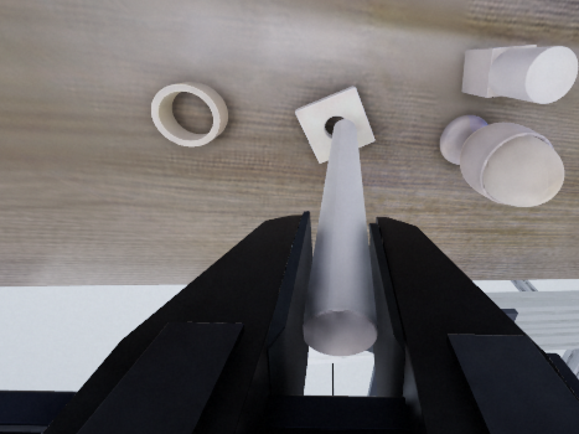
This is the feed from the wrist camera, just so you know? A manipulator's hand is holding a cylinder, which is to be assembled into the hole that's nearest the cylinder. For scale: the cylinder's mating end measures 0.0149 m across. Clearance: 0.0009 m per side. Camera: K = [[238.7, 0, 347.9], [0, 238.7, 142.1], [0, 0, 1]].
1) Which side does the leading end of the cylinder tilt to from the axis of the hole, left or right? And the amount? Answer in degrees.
7.3 degrees right
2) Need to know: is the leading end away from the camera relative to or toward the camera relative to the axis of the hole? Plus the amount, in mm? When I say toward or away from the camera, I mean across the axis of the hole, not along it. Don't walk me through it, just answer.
2.1 mm toward
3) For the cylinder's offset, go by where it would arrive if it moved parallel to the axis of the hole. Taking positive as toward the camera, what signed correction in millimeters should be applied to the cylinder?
-2.1 mm
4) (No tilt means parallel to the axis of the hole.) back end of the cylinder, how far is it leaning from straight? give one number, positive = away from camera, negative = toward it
+2.1°
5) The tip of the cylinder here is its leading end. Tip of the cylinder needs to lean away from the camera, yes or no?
Yes
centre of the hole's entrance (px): (336, 127)
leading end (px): (345, 130)
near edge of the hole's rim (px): (333, 116)
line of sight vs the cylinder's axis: 20.1 degrees
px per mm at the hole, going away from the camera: 1.3
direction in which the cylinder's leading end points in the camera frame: [0.01, -0.39, 0.92]
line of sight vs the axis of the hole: 16.0 degrees
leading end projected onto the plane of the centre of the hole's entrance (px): (342, 123)
